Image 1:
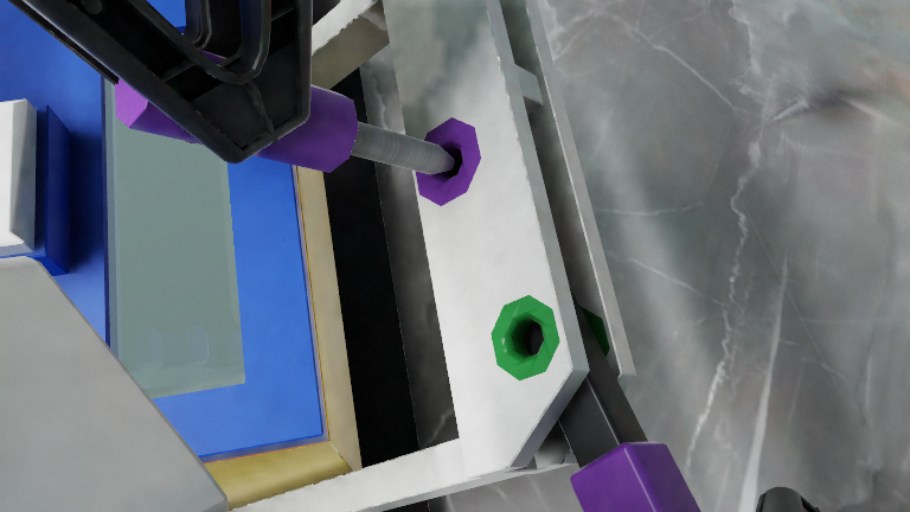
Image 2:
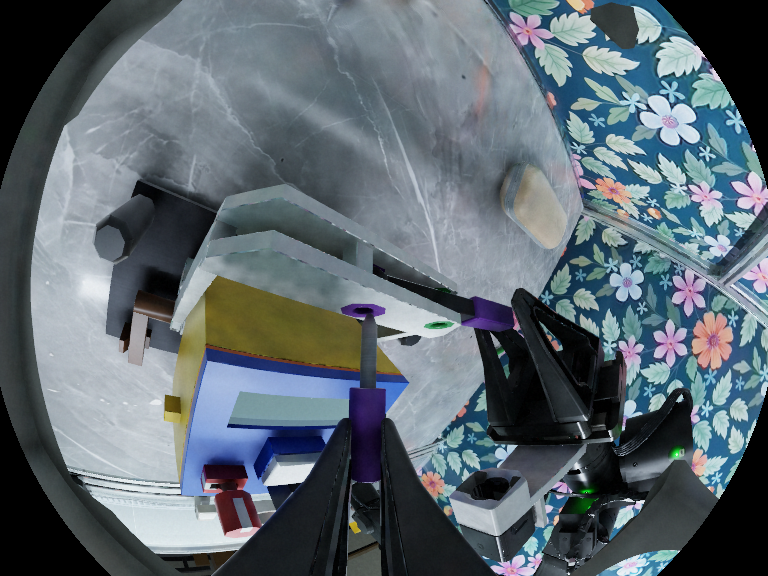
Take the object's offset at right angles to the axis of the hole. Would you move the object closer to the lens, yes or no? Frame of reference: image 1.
No
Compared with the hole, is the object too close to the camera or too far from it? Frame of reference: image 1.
Too close
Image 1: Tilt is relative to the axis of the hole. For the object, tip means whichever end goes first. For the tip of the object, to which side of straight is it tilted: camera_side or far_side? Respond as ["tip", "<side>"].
["tip", "camera_side"]
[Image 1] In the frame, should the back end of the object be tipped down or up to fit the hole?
up
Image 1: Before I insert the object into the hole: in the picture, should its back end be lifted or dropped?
Lifted
